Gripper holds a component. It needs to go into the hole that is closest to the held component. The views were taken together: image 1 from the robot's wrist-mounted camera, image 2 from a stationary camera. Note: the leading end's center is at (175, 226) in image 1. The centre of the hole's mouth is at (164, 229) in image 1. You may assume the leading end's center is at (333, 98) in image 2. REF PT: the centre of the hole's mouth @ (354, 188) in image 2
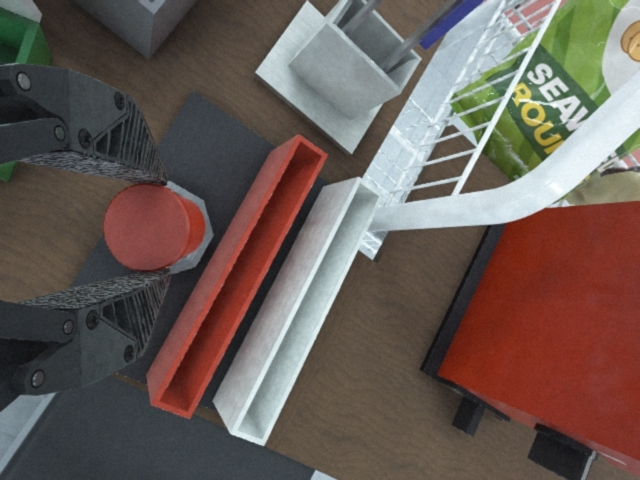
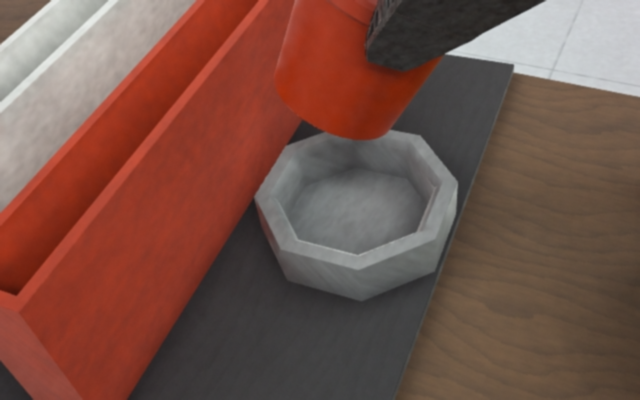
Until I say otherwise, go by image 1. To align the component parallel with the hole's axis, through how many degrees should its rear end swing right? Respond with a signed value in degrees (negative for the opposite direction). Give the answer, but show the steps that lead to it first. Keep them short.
Leading end at (175, 226)
30 mm back along its center line: (149, 227)
If it were straight, that would be at (182, 224)
The difference has a component of 32.9 px left
At about 2.31 px/mm, that's 32.9 / 2.31 = 14.2 mm
Its rear end leans asin(14.2 / 30) = 28° that way, so its leading end points right
So: 28
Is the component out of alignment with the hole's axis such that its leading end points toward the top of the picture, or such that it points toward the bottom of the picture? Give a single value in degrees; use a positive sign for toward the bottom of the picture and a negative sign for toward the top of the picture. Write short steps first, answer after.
Leading end at (175, 226)
30 mm back along its center line: (149, 227)
If it were straight, that would be at (182, 224)
The difference has a component of 2.9 px toward the bottom of the picture
At about 2.18 px/mm, that's 2.9 / 2.18 = 1.3 mm
Its rear end leans asin(1.3 / 30) = 2° that way, so its leading end points toward the top of the picture
So: -2
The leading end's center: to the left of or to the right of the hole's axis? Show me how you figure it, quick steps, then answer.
Leading end at (175, 226), hole at (164, 229)
Gap along the axis ≈ 33.7 mm
Pushed straight in, it lands at (169, 228)
Its miss has a component of 5.4 px right
Scale that way ≈ 1.77 px/mm
Offset = 5.4 / 1.77 = 3.1 mm
So: Right
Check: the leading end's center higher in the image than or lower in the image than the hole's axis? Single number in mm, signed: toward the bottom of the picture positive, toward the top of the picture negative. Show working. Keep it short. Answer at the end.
Leading end at (175, 226), hole at (164, 229)
Gap along the axis ≈ 33.7 mm
Pushed straight in, it lands at (169, 228)
Its miss has a component of 0.5 px toward the top of the picture
Scale that way ≈ 1.67 px/mm
Offset = 0.5 / 1.67 = 0.3 mm
So: -0.3
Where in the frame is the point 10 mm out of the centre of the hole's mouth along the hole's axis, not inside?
(165, 228)
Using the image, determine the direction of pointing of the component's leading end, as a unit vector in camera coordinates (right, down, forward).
[0.07, -0.04, 1.00]
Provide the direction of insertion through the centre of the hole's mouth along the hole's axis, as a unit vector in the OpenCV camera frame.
[-0.42, 0.00, 0.91]
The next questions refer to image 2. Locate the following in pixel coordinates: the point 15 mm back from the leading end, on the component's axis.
(358, 48)
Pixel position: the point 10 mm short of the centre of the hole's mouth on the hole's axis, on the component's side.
(352, 163)
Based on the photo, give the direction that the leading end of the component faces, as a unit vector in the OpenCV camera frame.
[-0.37, 0.70, 0.61]
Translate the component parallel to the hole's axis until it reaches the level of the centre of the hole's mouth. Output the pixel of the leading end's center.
(344, 191)
